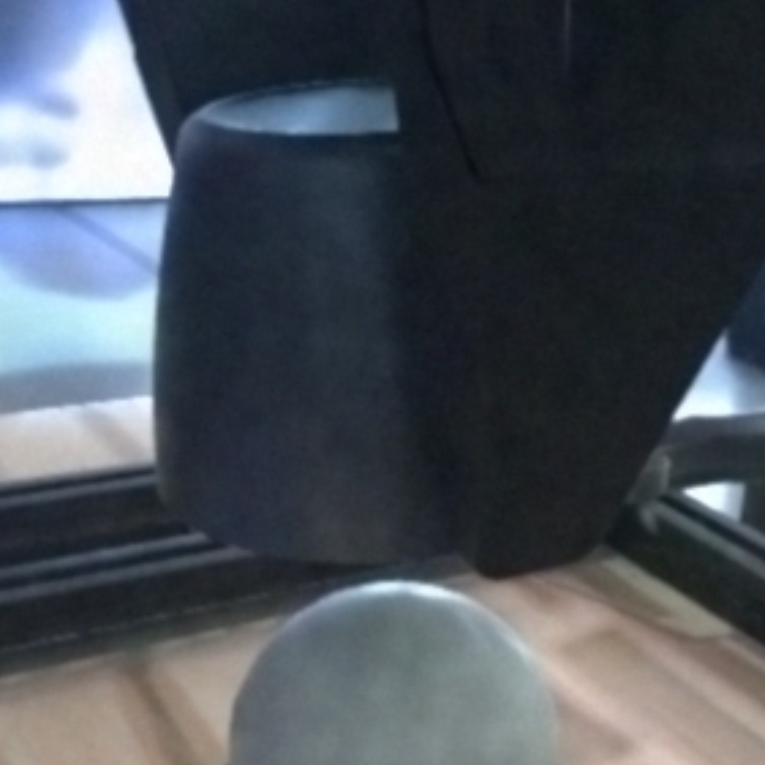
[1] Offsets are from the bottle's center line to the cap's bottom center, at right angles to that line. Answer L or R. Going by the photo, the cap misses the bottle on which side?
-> R

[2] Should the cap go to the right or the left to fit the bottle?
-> It should go to the left.

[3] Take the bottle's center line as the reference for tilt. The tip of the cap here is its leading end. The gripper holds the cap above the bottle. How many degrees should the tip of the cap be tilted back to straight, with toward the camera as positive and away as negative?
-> +2°

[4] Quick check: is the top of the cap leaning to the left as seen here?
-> Yes.

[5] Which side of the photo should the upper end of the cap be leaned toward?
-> The right.

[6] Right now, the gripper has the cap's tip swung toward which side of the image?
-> Right

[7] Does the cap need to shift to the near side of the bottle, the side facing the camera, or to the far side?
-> far

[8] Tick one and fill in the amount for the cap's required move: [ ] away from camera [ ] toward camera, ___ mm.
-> Away from camera, 2.8 mm
